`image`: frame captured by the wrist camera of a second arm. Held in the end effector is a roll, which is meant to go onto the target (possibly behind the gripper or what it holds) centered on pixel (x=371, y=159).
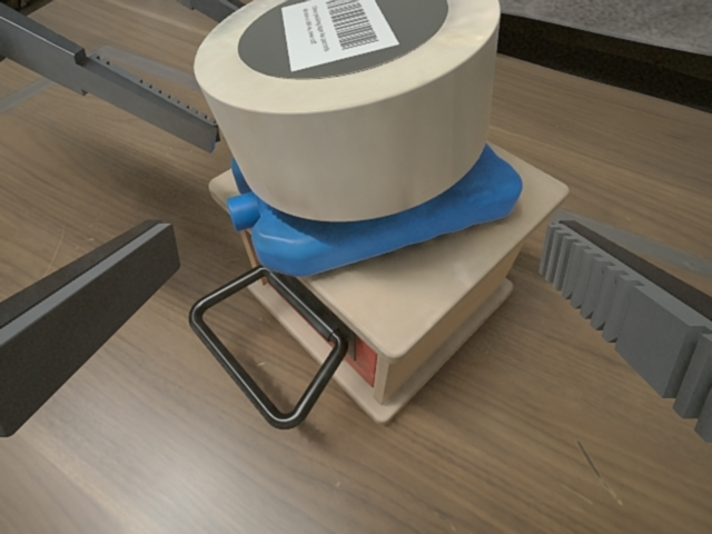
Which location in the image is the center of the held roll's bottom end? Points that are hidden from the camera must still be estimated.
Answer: (359, 131)

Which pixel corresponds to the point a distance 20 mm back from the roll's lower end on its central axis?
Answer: (352, 91)

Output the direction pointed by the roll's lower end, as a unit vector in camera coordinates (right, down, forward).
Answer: [0.16, 0.60, 0.78]

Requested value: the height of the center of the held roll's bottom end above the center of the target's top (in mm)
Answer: 15.1

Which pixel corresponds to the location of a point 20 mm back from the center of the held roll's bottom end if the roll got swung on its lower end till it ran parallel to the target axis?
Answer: (360, 92)

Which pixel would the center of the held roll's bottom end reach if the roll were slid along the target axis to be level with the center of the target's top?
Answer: (359, 156)

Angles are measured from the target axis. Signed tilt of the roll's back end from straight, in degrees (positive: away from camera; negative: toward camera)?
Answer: +3°

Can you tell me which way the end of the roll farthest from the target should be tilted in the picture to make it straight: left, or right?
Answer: Right

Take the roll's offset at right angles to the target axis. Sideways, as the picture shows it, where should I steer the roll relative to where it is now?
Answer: Further right

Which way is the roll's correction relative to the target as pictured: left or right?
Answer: Right

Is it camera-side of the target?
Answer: No.

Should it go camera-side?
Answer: Yes.
